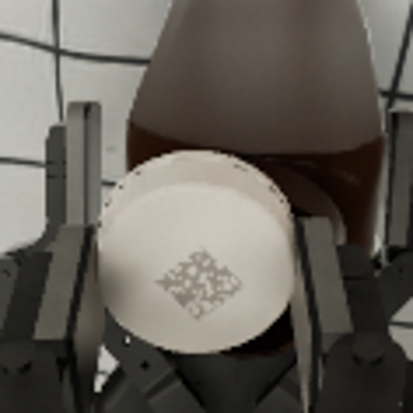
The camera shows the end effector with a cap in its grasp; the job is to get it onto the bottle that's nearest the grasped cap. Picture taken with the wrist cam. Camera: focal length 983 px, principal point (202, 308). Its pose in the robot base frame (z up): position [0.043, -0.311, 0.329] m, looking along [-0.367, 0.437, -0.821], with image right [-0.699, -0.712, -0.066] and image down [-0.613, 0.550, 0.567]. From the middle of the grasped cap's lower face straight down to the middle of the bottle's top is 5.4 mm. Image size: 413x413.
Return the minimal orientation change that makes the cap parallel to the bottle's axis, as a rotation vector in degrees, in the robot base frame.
[-2, 3, 0]
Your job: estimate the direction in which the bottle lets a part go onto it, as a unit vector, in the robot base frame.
[0.00, 0.00, -1.00]
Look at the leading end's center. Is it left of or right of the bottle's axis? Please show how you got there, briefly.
Leading end at (196, 239), bottle at (246, 298)
Gap along the axis ≈ 5.4 mm
Pushed straight on, it lands at (198, 225)
Its miss has a component of 54.3 px left
Scale that way ≈ 4.86 px/mm
Offset = 54.3 / 4.86 = 11.2 mm
Answer: left
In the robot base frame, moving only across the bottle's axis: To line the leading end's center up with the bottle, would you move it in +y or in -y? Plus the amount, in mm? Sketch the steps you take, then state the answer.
Move right ≈ 11.2 mm, along [-0.75, -0.66, 0.00]
Move away from the camera ≈ 16.3 mm, along [-0.66, 0.75, 0.00]
y: 11.2 × -0.66 + 16.3 × 0.75 = 4.8 mm
Answer: +y, 4.8 mm
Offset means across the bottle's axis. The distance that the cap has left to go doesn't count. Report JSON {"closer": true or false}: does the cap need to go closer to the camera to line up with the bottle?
{"closer": false}
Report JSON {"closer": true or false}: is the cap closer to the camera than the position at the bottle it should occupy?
{"closer": true}
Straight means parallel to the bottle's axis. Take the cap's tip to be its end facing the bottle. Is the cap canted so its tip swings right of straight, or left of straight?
Left
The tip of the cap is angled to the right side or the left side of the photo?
It is angled to the left side.
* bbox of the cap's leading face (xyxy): [98, 150, 295, 319]
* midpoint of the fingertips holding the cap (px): (196, 278)
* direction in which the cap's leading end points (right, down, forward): [0.01, -0.58, 0.81]
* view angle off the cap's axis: 31 deg
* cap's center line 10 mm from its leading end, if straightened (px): (192, 266)
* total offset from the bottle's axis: 19.8 mm
